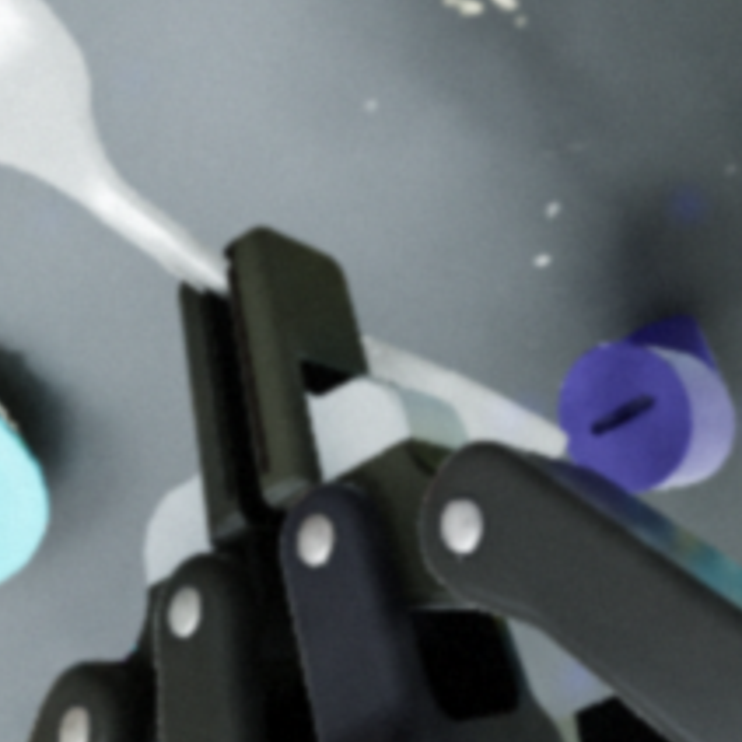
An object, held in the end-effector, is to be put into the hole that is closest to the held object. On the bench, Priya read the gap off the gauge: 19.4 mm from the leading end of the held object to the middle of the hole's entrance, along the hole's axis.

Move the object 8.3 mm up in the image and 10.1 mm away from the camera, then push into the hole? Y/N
No. That move goes the wrong way. Swing the object's back end 18° down in the image and 6° toward the camera, pivoting on its leading end. Move the object 8.3 mm up in the image and 10.1 mm toward the camera. Then guide it straight in.
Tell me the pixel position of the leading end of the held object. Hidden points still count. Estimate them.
(546, 459)
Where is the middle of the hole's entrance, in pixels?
(621, 415)
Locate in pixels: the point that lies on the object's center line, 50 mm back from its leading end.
(402, 371)
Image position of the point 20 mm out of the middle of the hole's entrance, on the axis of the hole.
(587, 414)
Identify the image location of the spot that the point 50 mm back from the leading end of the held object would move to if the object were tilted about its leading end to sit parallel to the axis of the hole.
(418, 468)
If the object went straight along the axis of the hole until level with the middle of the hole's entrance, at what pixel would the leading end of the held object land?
(582, 456)
